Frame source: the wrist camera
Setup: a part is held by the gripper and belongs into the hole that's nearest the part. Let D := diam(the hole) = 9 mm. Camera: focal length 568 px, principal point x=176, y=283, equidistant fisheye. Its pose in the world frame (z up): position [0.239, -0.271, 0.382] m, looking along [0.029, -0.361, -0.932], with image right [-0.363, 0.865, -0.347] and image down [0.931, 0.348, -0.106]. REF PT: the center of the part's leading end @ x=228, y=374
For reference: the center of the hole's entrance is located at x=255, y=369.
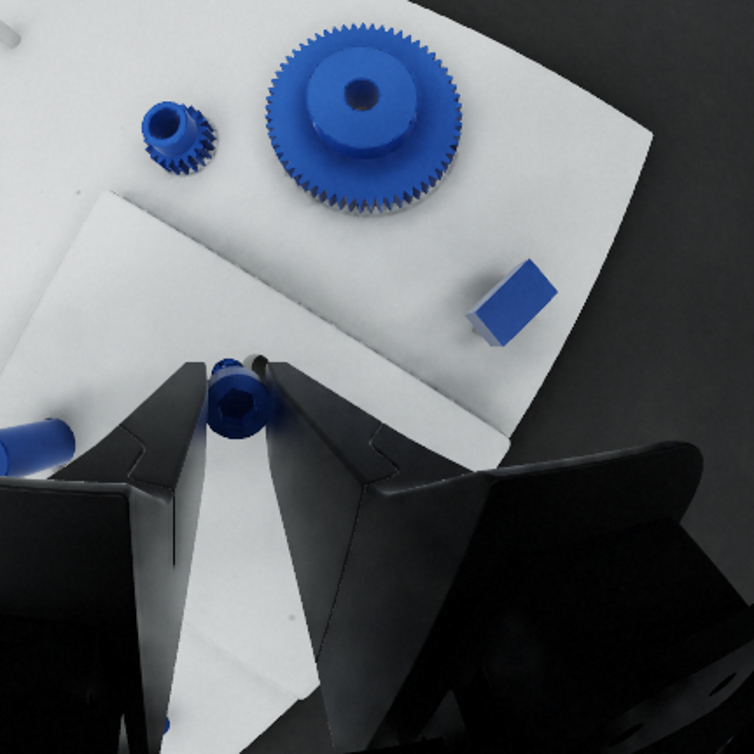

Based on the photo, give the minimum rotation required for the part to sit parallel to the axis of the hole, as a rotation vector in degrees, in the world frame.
[21, -2, 0]
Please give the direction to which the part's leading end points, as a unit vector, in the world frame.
[-0.03, -0.36, -0.93]
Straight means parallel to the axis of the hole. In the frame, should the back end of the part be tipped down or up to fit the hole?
up
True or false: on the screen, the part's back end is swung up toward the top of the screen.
False
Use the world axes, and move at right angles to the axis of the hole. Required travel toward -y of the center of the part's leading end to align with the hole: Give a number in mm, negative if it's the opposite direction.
0
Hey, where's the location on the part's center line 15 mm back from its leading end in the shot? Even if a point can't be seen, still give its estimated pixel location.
x=232, y=390
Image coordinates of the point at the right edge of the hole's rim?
x=271, y=369
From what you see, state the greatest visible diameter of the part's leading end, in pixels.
35
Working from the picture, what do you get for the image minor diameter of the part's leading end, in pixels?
34
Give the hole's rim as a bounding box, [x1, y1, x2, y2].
[240, 354, 271, 384]
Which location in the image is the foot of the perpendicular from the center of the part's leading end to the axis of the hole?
x=226, y=374
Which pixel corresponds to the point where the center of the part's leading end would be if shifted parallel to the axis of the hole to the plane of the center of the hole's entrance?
x=257, y=369
